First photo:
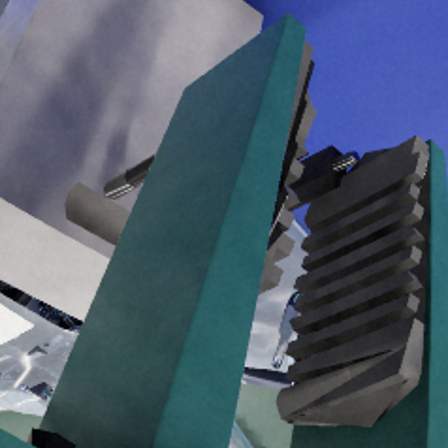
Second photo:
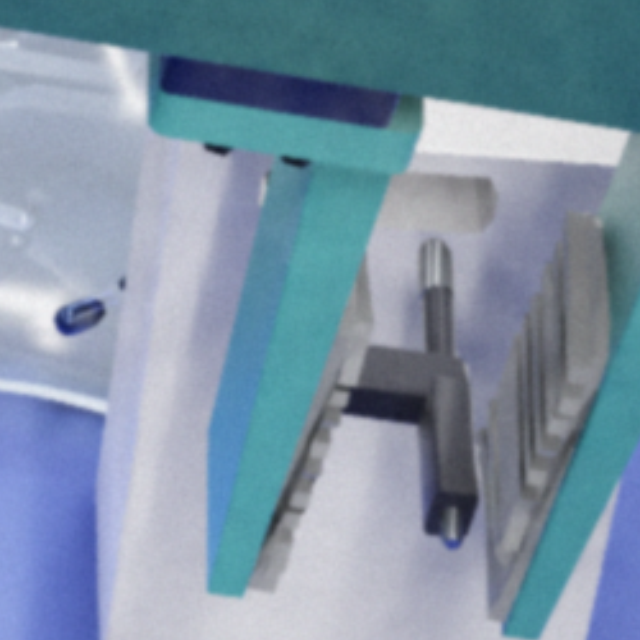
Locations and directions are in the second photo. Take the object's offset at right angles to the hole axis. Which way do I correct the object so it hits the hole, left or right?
right
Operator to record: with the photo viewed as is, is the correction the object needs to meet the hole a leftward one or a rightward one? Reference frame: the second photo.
Rightward
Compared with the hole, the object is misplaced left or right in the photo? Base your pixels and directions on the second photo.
Left
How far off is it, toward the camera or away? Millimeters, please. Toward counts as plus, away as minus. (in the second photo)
-2.6 mm
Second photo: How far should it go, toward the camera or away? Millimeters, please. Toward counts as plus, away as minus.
+2.6 mm
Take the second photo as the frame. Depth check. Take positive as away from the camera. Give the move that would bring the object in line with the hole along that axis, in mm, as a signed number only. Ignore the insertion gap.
-2.6
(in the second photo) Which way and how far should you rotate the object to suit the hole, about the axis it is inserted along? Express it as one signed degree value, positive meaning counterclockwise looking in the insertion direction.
+6°
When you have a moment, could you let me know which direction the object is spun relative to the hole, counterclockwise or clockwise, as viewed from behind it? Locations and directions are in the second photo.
Clockwise
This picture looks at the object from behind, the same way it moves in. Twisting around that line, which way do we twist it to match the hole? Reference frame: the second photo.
Counterclockwise.
